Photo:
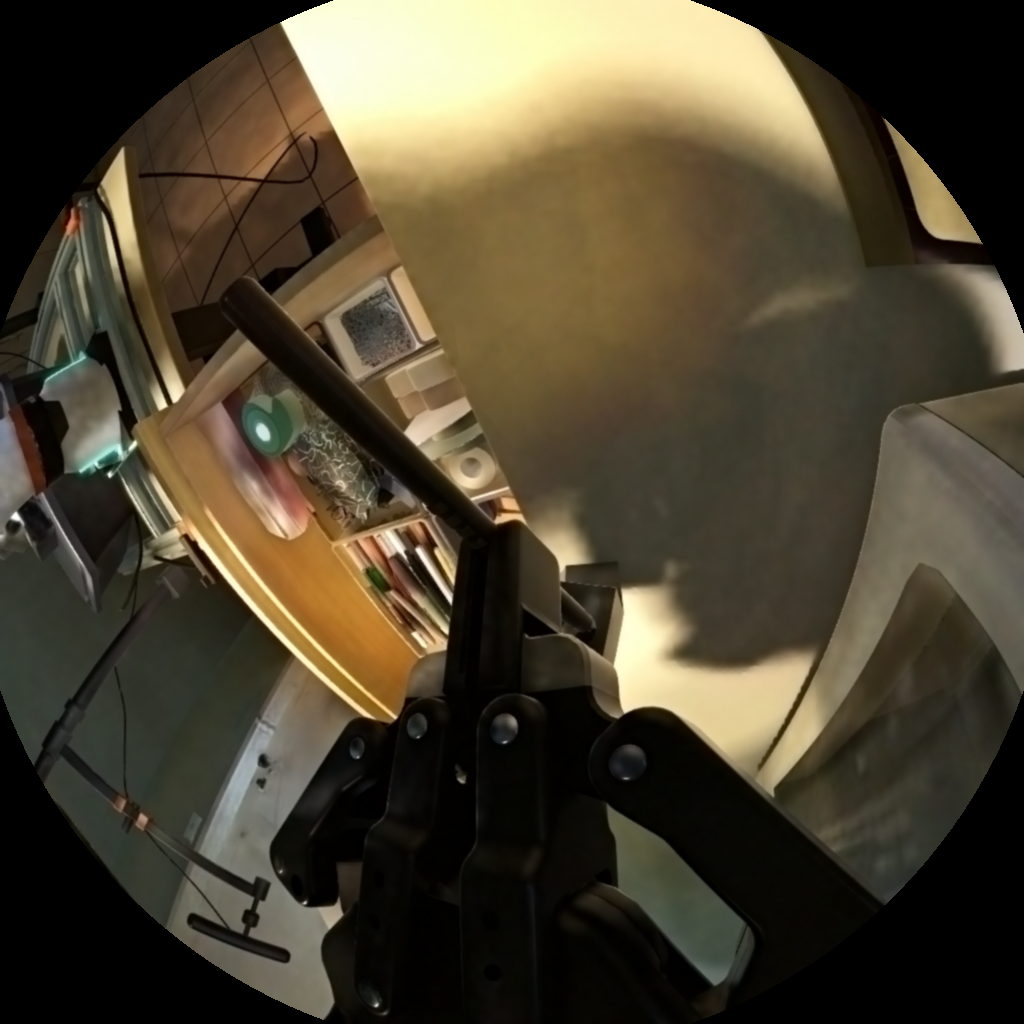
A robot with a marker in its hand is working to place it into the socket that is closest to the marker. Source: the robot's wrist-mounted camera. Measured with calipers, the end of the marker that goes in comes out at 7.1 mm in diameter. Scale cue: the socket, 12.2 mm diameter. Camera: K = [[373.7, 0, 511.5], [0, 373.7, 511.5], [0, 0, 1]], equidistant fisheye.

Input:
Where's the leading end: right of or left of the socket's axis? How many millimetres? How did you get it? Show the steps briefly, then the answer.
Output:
Leading end at [590, 629], socket at [578, 630]
Gap along the axis ≈ 2.8 mm
Pushed straight in, it lands at [592, 631]
Its miss has a component of 13.3 px right
Scale that way ≈ 2.87 px/mm
Offset = 13.3 / 2.87 = 4.6 mm
Answer: Right, 4.6 mm

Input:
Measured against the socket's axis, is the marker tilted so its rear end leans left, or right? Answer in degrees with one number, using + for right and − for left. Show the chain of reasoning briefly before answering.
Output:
Leading end at [590, 629]
50 mm back along its center line: [511, 558]
If it were straight, that would be at [554, 577]
The difference has a component of 45.0 px left
At about 4.27 px/mm, that's 45.0 / 4.27 = 10.5 mm
Its rear end leans asin(10.5 / 50) = 12° that way, so its leading end points right
Answer: -12

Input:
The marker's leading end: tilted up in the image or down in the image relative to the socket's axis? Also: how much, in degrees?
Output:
Down, 8°

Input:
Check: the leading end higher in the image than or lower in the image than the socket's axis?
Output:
Lower
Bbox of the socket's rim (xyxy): [561, 613, 595, 647]
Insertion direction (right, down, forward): [0.35, 0.50, 0.79]
